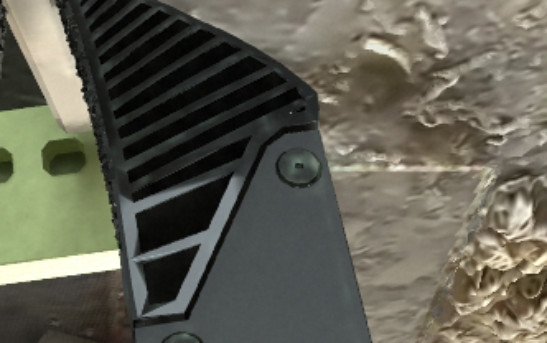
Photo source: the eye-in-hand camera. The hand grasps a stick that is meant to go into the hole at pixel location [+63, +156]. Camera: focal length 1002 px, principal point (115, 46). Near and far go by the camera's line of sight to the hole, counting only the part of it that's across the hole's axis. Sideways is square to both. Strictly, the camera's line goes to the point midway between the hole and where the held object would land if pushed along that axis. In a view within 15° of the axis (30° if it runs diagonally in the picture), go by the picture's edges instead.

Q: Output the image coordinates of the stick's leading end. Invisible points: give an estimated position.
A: (78, 115)
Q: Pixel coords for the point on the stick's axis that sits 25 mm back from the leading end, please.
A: (69, 92)
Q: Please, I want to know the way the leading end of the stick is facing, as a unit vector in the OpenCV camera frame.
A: [0.05, 0.28, 0.96]
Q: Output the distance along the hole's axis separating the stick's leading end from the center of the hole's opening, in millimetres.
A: 13.1
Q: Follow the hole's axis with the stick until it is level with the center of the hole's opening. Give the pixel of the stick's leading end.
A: (84, 129)
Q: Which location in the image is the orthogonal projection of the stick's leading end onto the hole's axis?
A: (56, 143)
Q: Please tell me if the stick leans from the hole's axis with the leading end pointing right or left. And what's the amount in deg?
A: 0 deg
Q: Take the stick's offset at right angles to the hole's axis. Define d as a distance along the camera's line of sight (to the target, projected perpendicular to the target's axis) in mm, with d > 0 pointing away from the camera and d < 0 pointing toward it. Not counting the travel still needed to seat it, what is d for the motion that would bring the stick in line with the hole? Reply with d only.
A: -4.3
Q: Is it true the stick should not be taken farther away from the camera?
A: Yes
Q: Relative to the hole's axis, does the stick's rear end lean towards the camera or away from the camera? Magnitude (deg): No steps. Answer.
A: 5 deg towards
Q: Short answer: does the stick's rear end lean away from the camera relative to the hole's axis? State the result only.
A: No
